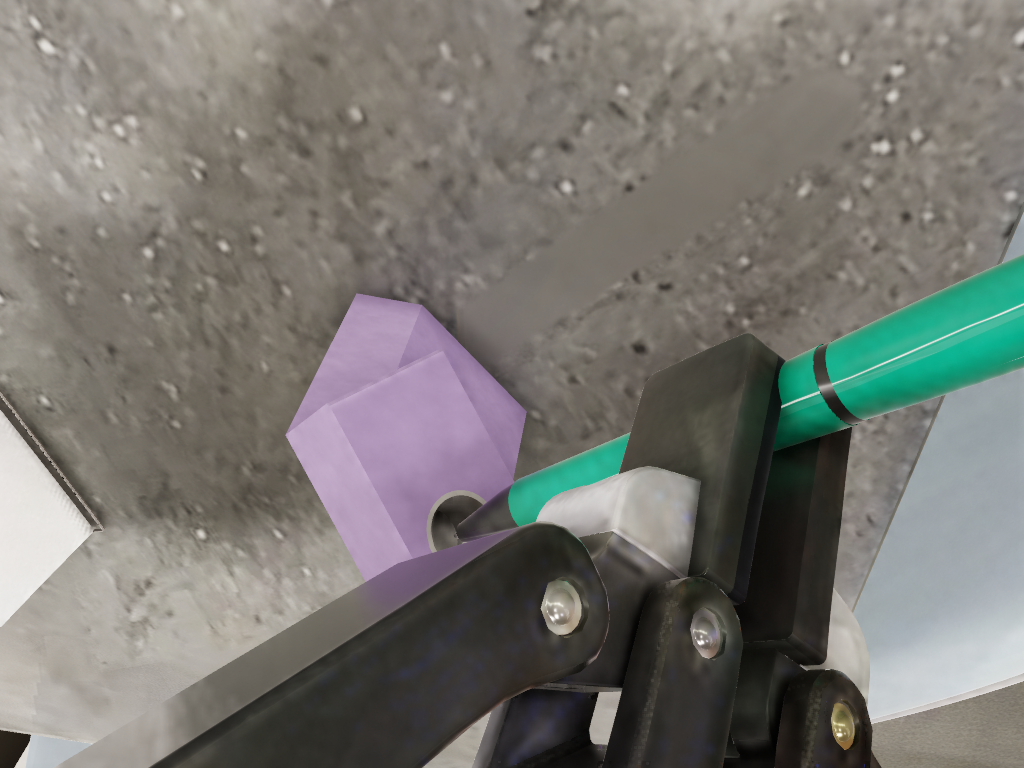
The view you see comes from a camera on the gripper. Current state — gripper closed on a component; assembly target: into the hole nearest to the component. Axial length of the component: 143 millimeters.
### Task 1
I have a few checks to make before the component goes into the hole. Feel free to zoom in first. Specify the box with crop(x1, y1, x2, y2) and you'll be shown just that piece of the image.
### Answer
crop(400, 450, 590, 640)
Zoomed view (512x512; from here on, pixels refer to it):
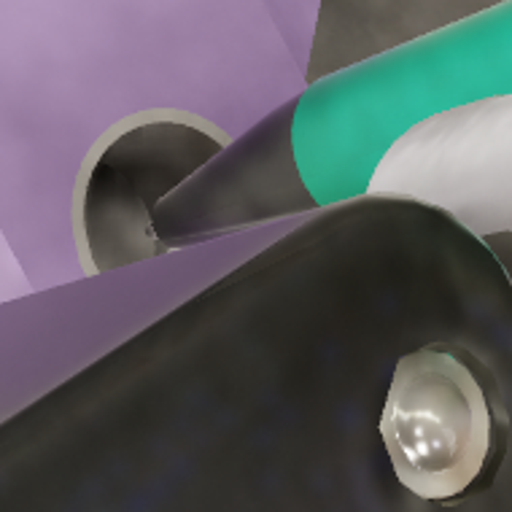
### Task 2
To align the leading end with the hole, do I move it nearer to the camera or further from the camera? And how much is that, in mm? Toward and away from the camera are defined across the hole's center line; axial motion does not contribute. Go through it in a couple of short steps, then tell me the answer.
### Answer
Leading end at [150, 231], hole at [169, 219]
Gap along the axis ≈ 1.7 mm
Pushed straight in, it lands at [140, 234]
Its miss has a component of 31.9 px nearer to the camera
Scale that way ≈ 11.65 px/mm
Offset = 31.9 / 11.65 = 2.7 mm
So: further, 2.7 mm
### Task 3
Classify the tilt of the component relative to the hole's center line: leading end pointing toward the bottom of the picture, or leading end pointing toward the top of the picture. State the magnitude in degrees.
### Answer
down, 4°
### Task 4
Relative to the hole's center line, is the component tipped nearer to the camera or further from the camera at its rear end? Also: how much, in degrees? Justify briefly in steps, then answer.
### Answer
Leading end at [150, 231]
20 mm back along its center line: [315, 165]
If it were straight, that would be at [281, 195]
The difference has a component of 42.9 px further from the camera
At about 12.39 px/mm, that's 42.9 / 12.39 = 3.5 mm
Its rear end leans asin(3.5 / 20) = 10° that way, so its leading end points nearer to the camera
So: further, 10°
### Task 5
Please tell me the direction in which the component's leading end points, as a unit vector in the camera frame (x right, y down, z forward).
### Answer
[-0.62, 0.35, 0.70]
